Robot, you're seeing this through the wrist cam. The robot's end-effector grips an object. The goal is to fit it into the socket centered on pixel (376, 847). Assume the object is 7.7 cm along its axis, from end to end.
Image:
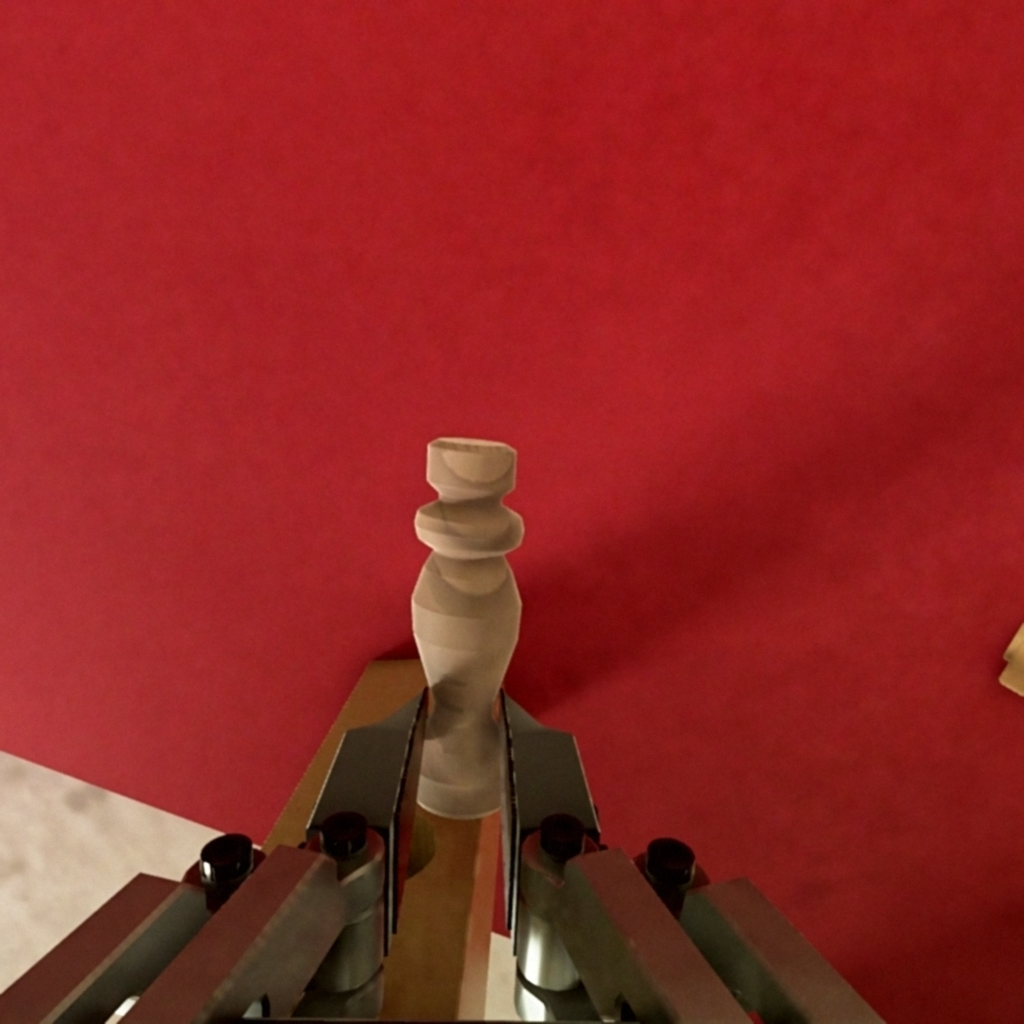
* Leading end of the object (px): [459, 792]
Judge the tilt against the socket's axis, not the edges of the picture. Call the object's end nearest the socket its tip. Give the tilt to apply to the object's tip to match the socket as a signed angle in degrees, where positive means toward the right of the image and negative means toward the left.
+8°
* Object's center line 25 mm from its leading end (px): [468, 687]
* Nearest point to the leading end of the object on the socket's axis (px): [369, 778]
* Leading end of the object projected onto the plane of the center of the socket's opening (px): [465, 865]
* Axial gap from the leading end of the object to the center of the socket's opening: 1.82 cm
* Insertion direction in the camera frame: [0.05, 0.98, 0.20]
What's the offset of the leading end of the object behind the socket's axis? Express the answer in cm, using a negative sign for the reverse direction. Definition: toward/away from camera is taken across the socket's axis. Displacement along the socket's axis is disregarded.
-1.13
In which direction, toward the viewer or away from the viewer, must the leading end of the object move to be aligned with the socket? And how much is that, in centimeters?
1.13 cm away
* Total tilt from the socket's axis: 8 degrees
